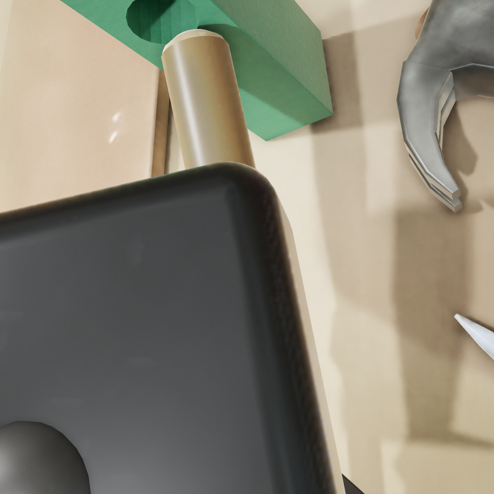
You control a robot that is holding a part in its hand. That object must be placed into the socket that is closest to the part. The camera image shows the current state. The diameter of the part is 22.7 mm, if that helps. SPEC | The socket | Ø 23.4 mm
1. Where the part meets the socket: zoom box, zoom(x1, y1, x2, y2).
zoom(70, 0, 270, 200)
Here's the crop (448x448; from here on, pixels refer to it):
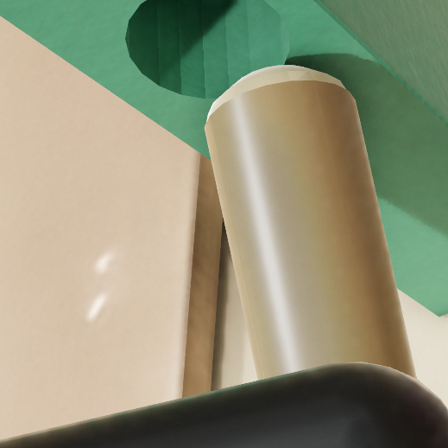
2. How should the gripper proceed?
Swing the part's back end 9° left and 13° toward the camera, pivoting on its leading end. Move the part 9.1 mm left and 5.0 mm toward the camera. Then guide it straight in.
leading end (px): x=273, y=84
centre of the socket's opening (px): x=208, y=44
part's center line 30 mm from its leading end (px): x=314, y=277
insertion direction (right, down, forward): [-0.09, -0.95, 0.30]
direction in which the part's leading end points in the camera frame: [-0.21, -0.97, 0.06]
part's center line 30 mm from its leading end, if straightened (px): x=284, y=260
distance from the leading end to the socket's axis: 10.4 mm
